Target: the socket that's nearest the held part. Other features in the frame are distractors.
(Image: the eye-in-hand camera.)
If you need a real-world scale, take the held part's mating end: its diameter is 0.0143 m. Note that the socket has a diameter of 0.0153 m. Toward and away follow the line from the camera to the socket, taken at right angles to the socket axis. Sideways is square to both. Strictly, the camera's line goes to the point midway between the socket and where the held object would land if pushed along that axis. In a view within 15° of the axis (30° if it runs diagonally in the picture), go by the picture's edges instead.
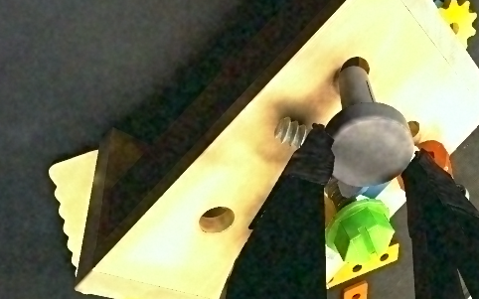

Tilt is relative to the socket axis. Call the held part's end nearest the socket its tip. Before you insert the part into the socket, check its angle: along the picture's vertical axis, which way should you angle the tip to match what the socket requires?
Down
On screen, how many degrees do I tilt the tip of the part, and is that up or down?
16°, down
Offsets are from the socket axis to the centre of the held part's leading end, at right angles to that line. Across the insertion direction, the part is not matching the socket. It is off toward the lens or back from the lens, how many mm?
Toward the lens, 2.0 mm.
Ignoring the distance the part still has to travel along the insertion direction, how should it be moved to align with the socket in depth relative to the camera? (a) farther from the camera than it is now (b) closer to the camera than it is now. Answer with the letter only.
a
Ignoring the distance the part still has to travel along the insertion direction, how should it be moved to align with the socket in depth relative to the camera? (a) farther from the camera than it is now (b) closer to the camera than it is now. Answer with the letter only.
a
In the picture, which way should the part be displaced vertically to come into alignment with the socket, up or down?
Up
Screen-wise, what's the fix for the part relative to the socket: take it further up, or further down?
Take it further up on the screen.
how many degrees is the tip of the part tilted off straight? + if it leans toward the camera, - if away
-9°
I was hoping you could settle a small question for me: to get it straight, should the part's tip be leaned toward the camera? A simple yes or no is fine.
Yes
